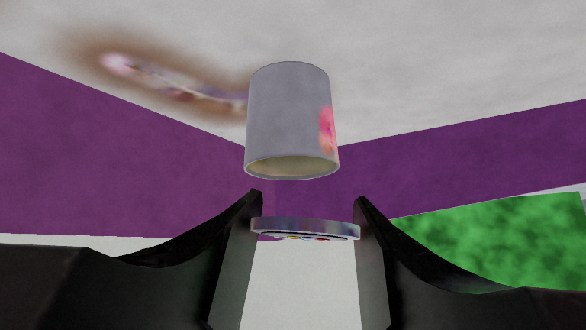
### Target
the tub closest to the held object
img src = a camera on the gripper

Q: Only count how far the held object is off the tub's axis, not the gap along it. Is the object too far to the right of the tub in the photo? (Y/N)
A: Y
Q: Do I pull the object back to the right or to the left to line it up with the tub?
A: left
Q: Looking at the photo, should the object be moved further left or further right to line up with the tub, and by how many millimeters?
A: Further left, 5.1 mm
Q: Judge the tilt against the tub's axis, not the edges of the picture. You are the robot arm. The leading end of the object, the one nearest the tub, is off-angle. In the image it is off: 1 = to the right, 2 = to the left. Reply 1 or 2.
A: 1
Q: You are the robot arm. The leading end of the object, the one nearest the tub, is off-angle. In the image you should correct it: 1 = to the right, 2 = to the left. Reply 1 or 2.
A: 2
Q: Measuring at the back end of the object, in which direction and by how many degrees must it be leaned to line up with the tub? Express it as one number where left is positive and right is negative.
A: -6°
